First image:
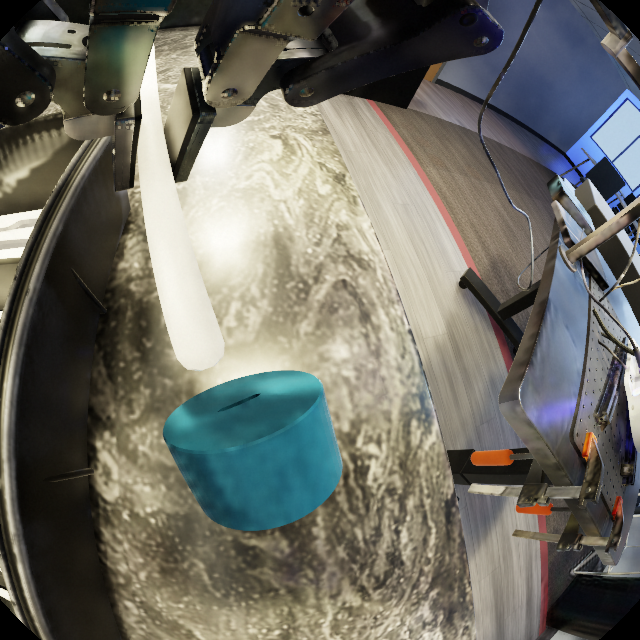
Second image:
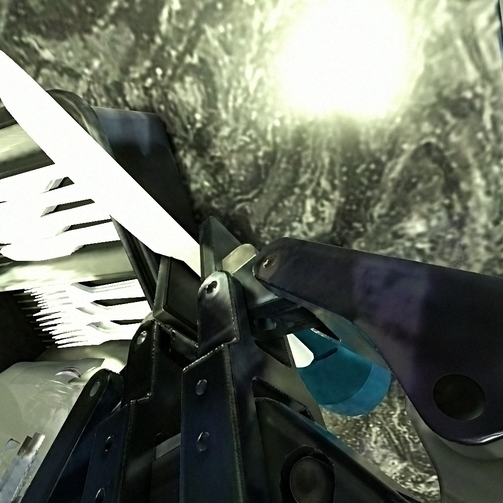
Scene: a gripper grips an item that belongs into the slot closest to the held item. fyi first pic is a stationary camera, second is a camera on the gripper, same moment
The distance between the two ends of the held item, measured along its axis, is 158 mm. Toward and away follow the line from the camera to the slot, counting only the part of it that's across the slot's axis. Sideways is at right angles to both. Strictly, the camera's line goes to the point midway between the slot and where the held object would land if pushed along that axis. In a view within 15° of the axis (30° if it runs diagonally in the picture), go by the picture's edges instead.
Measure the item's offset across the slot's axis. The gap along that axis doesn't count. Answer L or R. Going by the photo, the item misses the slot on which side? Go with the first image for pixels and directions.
L
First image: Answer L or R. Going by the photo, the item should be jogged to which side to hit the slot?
R
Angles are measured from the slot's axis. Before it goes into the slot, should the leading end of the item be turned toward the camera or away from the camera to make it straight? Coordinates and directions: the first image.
away
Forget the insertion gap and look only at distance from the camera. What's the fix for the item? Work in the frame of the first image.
Move it away from the camera.
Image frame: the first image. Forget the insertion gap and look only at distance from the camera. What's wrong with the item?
Too close to the camera.
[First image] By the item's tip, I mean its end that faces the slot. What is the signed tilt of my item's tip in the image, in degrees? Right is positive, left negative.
4°
